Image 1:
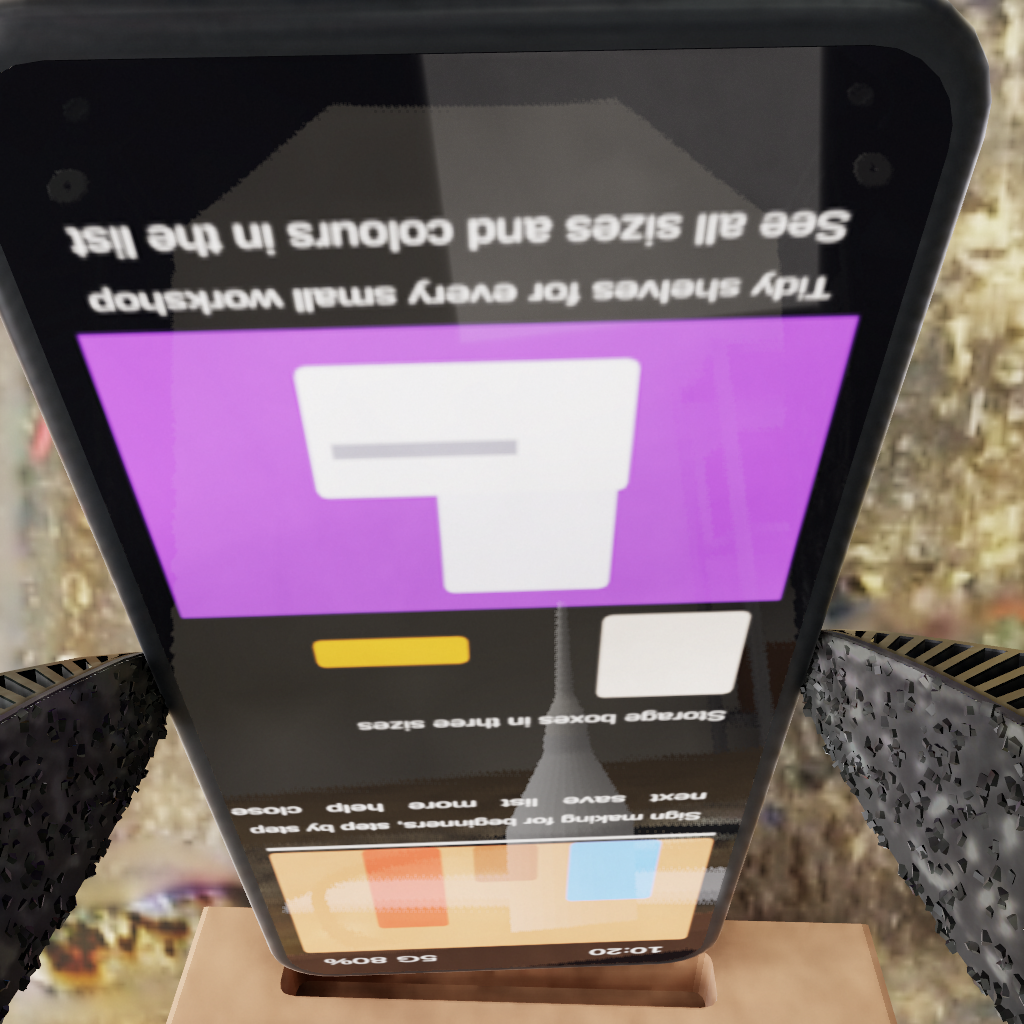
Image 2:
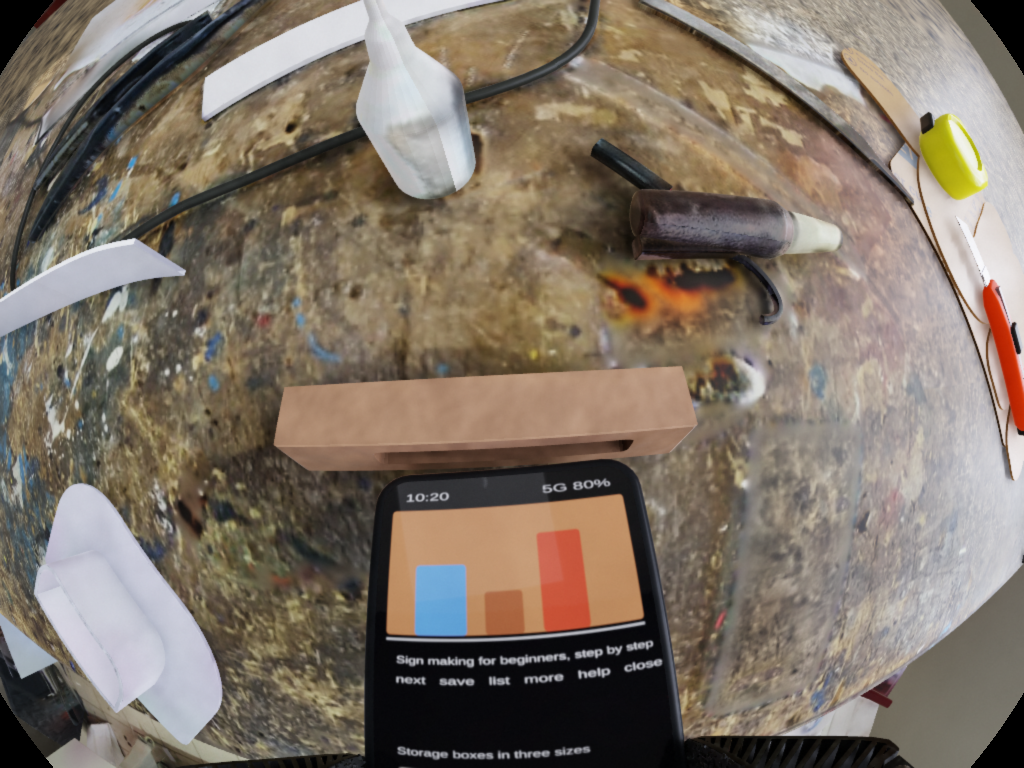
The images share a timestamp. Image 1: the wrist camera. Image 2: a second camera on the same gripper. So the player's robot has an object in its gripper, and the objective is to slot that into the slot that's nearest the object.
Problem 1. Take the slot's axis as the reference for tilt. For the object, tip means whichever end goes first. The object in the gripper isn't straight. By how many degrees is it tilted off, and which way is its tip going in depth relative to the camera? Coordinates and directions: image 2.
11°, tip away from the camera
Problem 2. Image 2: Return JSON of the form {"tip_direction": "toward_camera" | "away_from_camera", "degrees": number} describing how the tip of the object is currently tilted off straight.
{"tip_direction": "away_from_camera", "degrees": 11}
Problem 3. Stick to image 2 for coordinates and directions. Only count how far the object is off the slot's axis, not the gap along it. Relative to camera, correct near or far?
Near
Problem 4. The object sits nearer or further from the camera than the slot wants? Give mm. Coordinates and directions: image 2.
Further, 1.6 mm.
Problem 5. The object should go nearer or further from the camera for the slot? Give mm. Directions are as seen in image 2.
Nearer, 1.6 mm.
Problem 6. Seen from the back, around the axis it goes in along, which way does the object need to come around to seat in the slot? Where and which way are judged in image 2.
Clockwise
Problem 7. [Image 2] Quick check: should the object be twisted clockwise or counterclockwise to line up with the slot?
clockwise
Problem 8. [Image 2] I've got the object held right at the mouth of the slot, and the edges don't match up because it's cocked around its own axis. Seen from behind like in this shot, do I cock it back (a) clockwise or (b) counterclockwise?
a
